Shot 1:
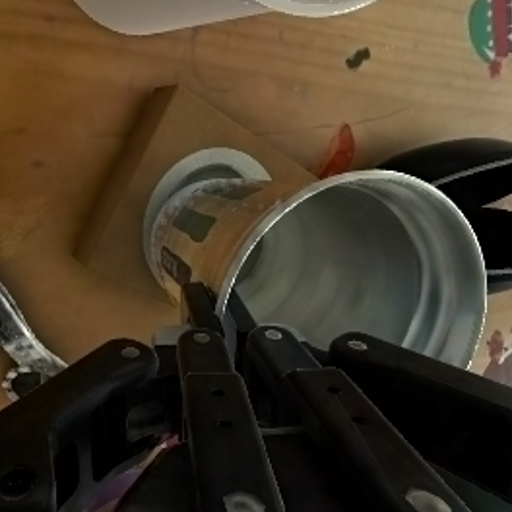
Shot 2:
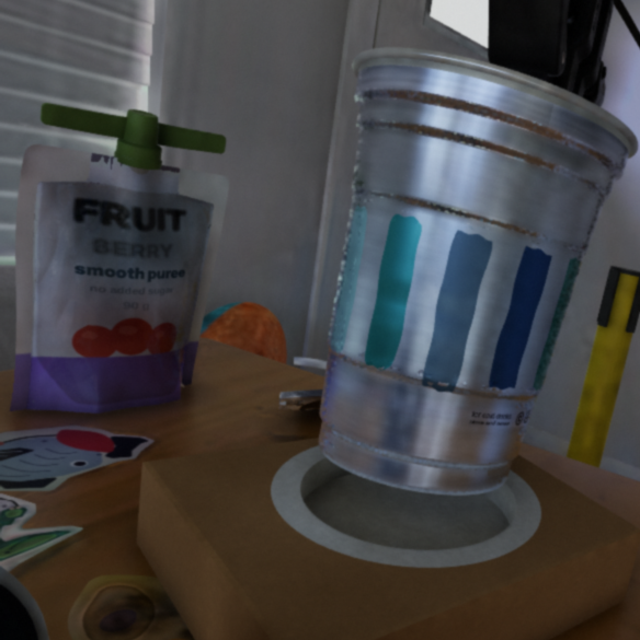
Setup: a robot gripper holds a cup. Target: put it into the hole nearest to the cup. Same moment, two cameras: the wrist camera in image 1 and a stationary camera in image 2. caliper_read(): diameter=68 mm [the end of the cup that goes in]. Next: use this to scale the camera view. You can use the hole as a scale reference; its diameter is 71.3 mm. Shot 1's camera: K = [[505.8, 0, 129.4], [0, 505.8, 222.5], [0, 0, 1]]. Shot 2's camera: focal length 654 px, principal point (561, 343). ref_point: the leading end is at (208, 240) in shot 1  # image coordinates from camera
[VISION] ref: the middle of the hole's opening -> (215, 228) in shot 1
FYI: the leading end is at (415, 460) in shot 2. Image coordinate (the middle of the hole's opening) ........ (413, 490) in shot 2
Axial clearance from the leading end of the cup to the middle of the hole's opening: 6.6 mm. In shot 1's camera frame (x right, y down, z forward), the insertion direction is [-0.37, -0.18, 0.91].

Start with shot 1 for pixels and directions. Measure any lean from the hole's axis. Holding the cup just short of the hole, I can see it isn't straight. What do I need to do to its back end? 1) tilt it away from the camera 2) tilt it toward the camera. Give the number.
1

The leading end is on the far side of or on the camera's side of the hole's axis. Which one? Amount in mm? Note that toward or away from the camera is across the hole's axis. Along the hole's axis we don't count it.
6.1 mm to the camera's side

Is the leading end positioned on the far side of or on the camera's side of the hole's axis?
Camera's side
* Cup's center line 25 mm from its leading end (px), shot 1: (227, 251)
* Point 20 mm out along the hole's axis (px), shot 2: (422, 436)
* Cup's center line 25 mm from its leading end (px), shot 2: (431, 391)
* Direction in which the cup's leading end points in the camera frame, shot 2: [-0.25, 0.97, 0.07]
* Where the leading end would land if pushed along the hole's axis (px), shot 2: (412, 477)
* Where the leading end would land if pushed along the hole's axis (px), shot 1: (202, 237)
